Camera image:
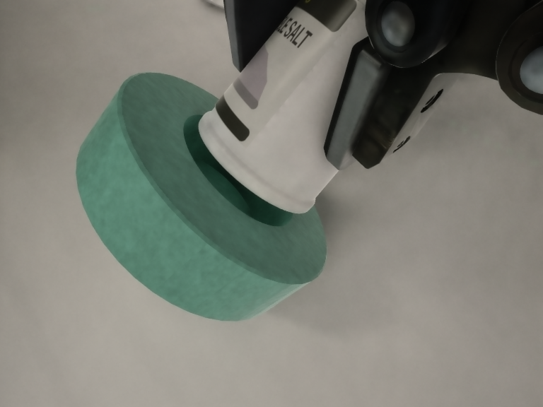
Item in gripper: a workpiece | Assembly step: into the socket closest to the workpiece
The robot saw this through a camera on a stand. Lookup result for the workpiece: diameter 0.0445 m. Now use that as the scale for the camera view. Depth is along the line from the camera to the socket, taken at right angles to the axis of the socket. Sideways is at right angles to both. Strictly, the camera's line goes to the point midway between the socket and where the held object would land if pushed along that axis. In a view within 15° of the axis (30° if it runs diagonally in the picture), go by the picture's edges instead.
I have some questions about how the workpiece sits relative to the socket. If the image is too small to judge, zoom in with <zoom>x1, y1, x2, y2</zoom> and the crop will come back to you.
<zoom>120, 0, 400, 280</zoom>
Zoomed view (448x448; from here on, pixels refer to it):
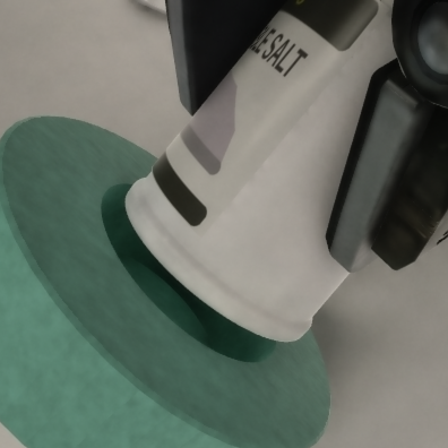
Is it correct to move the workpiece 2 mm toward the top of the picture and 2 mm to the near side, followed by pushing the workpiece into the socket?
No. Swing the workpiece's back end 6 degrees toward the bottom of the picture and 5 degrees to the near side, pivoting on its leading end. Then make that move, and push it straight in.
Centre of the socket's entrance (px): (198, 269)
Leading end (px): (216, 266)
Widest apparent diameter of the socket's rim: 232 px
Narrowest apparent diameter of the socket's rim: 92 px
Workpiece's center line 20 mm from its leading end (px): (282, 189)
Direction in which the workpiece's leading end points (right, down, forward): [-0.64, 0.69, 0.34]
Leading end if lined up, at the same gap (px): (206, 261)
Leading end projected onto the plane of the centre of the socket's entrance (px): (208, 273)
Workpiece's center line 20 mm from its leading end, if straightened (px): (289, 197)
